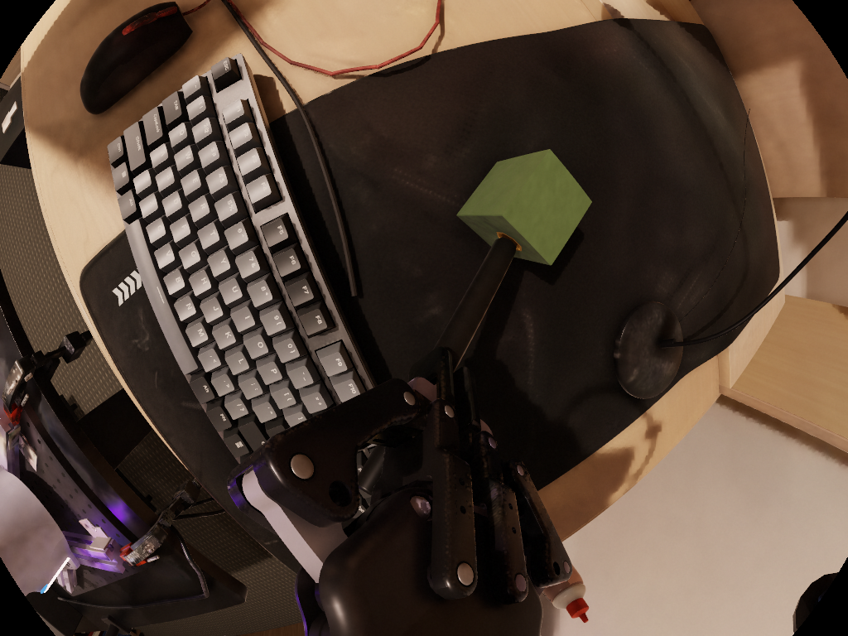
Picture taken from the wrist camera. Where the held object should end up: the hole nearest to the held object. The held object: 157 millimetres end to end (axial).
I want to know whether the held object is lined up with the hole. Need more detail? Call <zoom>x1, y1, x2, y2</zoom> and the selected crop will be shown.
<zoom>450, 190, 560, 300</zoom>
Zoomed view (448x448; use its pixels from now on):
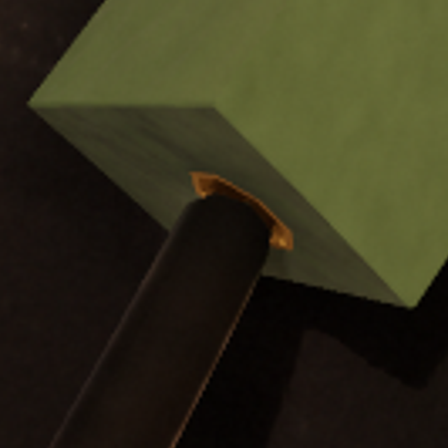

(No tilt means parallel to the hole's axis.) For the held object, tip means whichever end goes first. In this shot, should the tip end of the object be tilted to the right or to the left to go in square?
It should be tilted to the right.

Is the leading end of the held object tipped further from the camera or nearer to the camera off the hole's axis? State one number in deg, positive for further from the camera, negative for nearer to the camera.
26

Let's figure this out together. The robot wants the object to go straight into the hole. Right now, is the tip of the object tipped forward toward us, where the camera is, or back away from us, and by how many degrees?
Back away from us, 26 degrees.
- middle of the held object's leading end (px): (231, 224)
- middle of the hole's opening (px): (242, 211)
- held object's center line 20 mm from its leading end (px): (182, 317)
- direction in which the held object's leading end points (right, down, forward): [0.48, -0.78, 0.39]
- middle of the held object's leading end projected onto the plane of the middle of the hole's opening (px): (244, 205)
